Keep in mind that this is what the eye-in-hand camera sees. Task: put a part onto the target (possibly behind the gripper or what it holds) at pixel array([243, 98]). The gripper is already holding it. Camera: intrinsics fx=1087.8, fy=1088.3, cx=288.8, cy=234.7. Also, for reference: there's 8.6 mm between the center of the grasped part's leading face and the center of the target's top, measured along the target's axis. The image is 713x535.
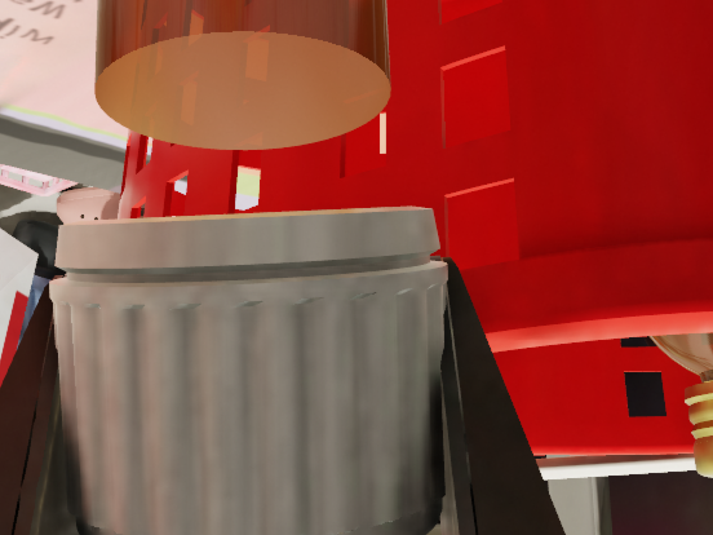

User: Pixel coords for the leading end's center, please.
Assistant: [247, 213]
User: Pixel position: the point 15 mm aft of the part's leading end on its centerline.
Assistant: [255, 393]
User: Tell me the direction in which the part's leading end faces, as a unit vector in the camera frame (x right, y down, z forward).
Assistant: [-0.04, -1.00, -0.02]
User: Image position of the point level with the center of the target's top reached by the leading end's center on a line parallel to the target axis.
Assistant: [246, 117]
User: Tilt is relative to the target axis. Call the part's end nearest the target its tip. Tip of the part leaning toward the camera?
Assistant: Yes
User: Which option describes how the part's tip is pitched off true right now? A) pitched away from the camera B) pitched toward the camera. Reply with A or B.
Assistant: B
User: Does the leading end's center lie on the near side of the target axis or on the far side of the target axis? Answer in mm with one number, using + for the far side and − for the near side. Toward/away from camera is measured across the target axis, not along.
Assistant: 4
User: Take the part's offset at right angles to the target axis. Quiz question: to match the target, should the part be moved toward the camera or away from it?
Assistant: Toward it
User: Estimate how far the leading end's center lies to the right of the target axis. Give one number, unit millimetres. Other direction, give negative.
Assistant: 0
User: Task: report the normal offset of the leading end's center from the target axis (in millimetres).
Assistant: 4 mm
